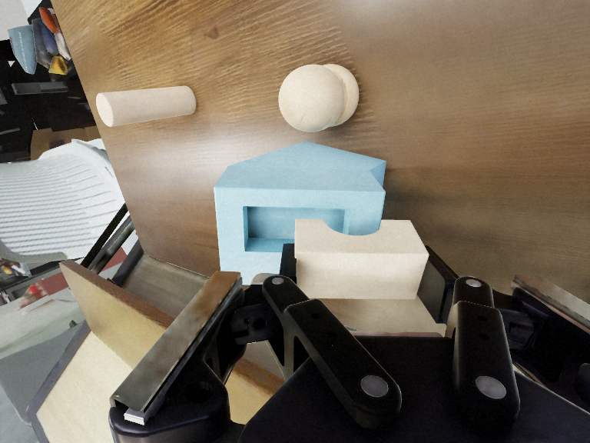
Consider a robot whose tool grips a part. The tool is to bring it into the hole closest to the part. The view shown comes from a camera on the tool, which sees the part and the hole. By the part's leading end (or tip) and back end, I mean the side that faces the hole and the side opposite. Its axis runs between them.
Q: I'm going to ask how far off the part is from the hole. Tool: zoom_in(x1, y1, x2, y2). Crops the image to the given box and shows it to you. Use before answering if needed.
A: zoom_in(150, 10, 510, 370)
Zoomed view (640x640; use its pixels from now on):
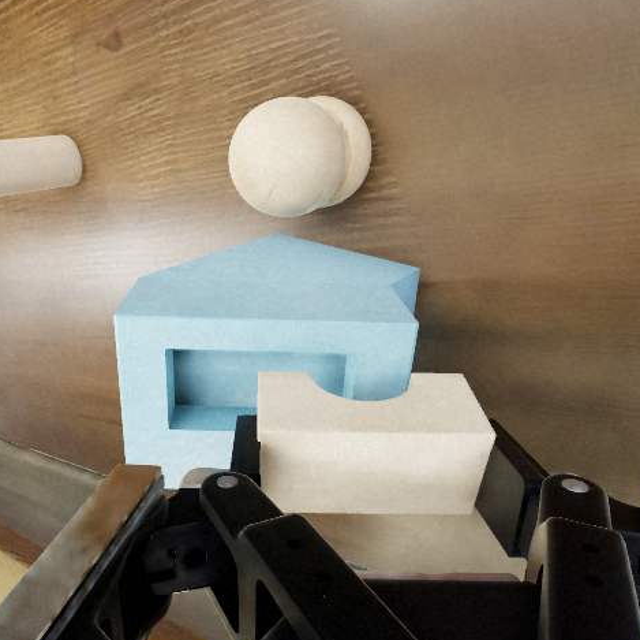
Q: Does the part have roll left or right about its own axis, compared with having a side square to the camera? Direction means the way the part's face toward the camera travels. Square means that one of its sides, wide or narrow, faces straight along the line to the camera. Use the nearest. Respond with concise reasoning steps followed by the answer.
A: Across its leading end, its midline runs from (257,409) to (453,411)
Square to the camera, that would run from (261,431) to (454,388)
So it's rolled about 17° right
Final answer: right
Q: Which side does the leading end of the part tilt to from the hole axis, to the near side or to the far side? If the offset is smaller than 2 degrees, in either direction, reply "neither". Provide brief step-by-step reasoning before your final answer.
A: If it were straight, the part would be seen about 31° from end-on
It's seen about 38° from end-on
Its back end leans 38 - 31 = 7° to the far side, so its leading end points to the near side
Final answer: near side
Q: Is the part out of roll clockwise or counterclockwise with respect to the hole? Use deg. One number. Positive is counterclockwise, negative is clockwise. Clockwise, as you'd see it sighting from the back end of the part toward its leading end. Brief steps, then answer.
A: Across its leading end, its midline runs from (257,409) to (453,411)
Matched to the hole, that would run from (257,408) to (452,413)
So it's rolled about 1° counterclockwise
Final answer: 1
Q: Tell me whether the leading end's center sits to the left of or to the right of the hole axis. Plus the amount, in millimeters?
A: right, 29.1 mm
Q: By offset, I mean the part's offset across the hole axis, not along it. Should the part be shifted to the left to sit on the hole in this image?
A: Yes
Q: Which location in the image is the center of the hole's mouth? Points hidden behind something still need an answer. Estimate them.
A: (259,393)
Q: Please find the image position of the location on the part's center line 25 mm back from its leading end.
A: (368,465)
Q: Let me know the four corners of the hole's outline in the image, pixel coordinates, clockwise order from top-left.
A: (164,348), (357,353), (348,434), (168,429)
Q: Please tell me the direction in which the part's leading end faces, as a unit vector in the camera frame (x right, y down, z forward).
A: [0.00, -0.55, 0.84]
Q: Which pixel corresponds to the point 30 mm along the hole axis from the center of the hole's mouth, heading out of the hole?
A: (260,441)
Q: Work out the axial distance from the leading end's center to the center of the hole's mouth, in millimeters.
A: 13.0 mm
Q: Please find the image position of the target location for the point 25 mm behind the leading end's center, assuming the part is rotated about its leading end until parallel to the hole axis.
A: (370,456)
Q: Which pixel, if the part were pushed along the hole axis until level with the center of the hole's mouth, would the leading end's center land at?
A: (349,391)
